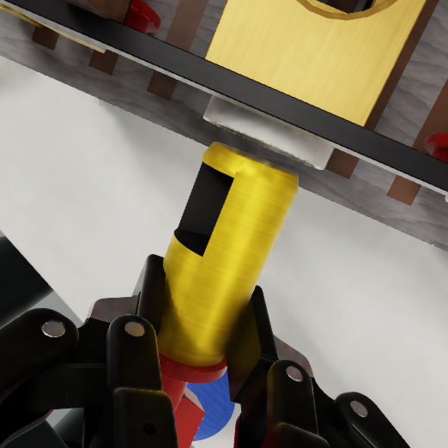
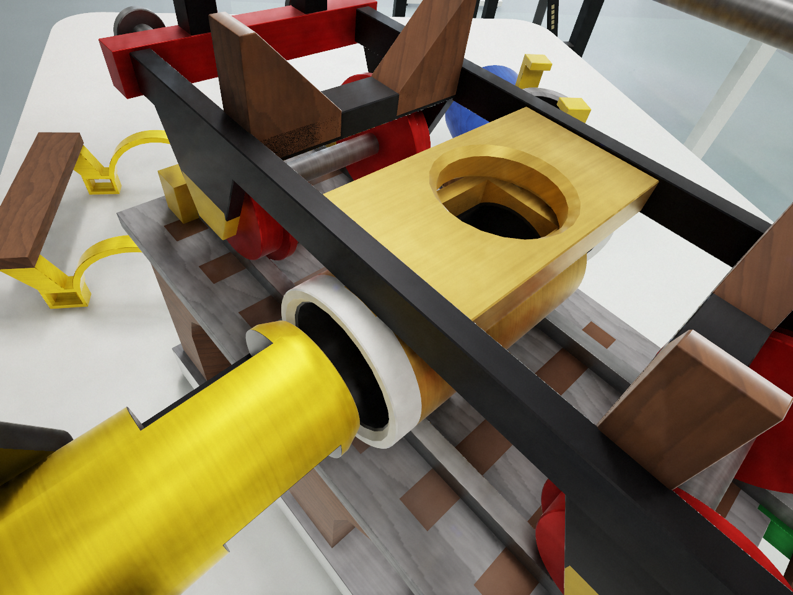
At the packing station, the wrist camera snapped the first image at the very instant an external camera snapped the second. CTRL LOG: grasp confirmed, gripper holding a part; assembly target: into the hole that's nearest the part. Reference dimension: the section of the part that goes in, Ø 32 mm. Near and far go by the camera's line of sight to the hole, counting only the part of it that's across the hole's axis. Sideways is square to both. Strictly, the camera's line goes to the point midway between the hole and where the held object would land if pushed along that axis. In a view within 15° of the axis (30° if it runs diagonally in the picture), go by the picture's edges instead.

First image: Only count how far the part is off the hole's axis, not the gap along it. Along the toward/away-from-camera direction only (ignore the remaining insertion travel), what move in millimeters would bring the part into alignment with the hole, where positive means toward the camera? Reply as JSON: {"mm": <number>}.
{"mm": -2.5}

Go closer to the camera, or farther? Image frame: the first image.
Farther.

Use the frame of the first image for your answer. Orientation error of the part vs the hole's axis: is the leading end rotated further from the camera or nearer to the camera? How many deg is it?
nearer, 2°

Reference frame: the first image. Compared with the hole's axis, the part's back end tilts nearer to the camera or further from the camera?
further

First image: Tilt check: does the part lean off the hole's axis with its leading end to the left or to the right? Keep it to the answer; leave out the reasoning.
left
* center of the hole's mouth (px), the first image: (263, 143)
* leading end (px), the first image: (256, 158)
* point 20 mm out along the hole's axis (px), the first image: (237, 201)
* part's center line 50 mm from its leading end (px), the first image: (199, 295)
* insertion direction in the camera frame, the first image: [0.39, -0.89, -0.24]
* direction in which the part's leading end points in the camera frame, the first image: [0.36, -0.89, -0.27]
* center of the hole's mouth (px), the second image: (334, 370)
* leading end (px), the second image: (316, 376)
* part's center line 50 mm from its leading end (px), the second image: (72, 556)
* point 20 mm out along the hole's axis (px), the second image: (255, 424)
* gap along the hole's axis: 5.0 mm
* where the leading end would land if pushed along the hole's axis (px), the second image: (334, 364)
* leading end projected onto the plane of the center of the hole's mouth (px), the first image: (262, 143)
